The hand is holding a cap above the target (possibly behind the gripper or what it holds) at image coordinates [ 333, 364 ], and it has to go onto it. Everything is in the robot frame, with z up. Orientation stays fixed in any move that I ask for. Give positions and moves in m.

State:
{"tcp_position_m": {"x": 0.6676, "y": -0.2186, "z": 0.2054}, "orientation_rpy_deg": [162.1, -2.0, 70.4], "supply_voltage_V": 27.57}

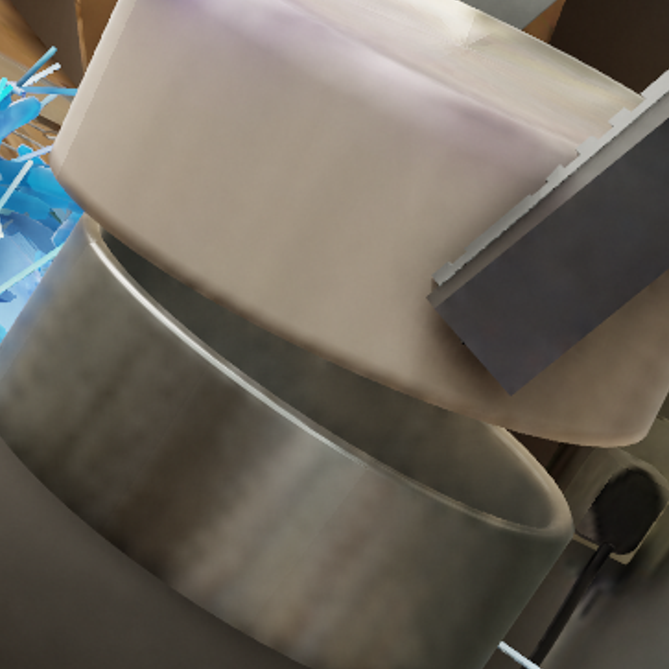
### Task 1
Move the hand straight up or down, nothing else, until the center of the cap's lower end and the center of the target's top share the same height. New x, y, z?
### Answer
{"x": 0.6676, "y": -0.2186, "z": 0.1998}

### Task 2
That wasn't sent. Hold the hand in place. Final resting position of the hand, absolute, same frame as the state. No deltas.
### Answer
{"x": 0.6676, "y": -0.2186, "z": 0.2054}
